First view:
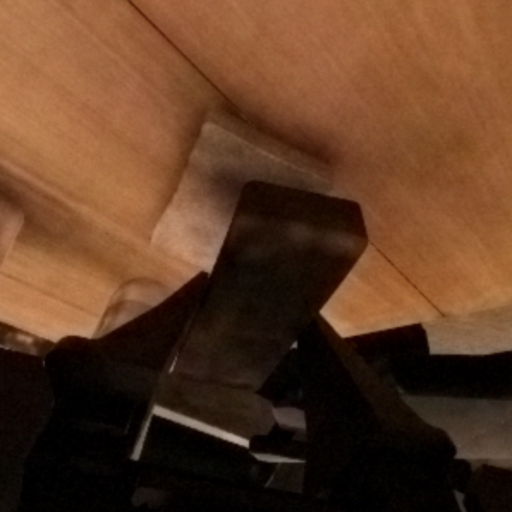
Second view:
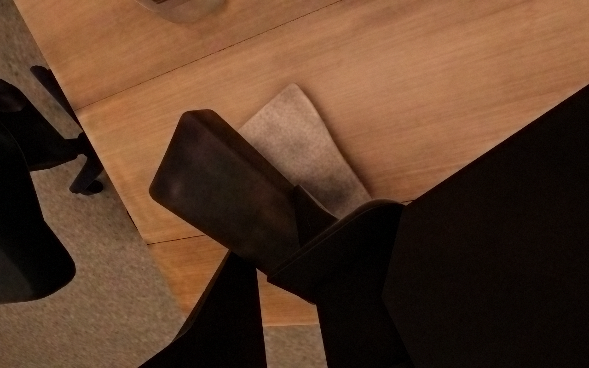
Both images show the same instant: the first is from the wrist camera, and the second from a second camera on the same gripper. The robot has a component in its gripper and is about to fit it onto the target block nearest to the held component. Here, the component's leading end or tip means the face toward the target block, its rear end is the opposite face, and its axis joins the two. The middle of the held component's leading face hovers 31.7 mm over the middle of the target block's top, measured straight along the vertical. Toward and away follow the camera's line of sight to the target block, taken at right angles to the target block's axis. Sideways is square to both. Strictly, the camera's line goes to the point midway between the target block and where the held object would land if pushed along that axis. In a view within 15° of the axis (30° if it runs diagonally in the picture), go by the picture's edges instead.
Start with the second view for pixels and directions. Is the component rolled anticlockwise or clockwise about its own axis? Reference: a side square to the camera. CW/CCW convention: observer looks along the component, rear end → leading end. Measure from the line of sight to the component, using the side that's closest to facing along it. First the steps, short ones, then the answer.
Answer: Across its leading end, its midline runs from (185, 141) to (333, 260)
Square to the camera, that would run from (170, 193) to (364, 225)
So it's rolled about 34° clockwise
=> clockwise
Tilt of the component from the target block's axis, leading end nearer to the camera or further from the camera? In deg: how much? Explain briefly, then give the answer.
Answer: If it were straight, the component would be seen about 30° from end-on
It's seen about 34° from end-on
Its rear end leans 34 - 30 = 4° further from the camera, so its leading end points nearer to the camera
=> nearer, 4°
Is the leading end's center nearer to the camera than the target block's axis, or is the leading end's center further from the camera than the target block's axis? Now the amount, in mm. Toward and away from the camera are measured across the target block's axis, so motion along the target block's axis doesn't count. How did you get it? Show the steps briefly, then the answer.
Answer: The second view: leading end at (271, 210), target block at (301, 174)
The first view: leading end at (257, 281), target block at (226, 222)
Let g be the gap along the axis, d the offset away from the second view's camera, and s the offset to the right in the second view
s ≈ -7.4 mm
In the second view it looks 29.5 mm out along the axis: 0.29 g + 0.95 d + 0.08 s = 29.5
In the first view it looks 25.6 mm out along the axis: 0.79 g - 0.17 d - 0.59 s = 25.6
Solving: g = 31.6 mm, d = 22.0 mm
=> further, 22.0 mm
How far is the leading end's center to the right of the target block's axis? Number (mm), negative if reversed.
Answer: -7.4
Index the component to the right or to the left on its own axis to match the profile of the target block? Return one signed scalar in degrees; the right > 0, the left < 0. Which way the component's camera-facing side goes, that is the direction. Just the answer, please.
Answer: 8
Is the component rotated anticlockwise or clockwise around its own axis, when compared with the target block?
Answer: anticlockwise
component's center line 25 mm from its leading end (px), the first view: (251, 323)
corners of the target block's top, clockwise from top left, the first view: (203, 123), (336, 188), (241, 283), (145, 247)
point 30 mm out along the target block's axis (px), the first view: (214, 266)
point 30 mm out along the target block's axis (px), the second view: (296, 187)
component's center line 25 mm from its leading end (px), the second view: (267, 235)
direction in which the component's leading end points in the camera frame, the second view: [-0.01, -0.43, 0.90]
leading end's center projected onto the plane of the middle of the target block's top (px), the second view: (281, 193)
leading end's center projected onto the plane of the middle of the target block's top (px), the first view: (264, 233)
